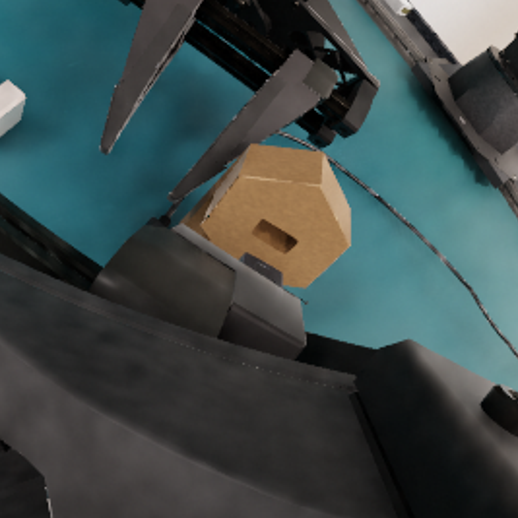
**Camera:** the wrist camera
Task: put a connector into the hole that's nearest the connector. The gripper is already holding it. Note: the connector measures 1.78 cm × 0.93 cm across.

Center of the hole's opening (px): (274, 237)
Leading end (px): (258, 269)
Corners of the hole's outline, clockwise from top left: (262, 217), (299, 240), (285, 255), (249, 233)
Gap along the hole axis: 21.5 mm
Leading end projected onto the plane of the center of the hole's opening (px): (266, 235)

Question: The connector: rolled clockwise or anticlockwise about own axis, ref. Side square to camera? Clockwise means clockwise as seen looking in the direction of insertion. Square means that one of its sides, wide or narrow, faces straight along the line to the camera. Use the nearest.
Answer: Clockwise

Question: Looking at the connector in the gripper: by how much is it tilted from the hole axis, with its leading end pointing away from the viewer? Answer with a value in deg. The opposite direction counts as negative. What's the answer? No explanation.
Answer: 8

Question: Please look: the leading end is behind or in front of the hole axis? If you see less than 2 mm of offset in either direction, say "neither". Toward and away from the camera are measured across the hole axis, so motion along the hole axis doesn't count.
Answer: neither
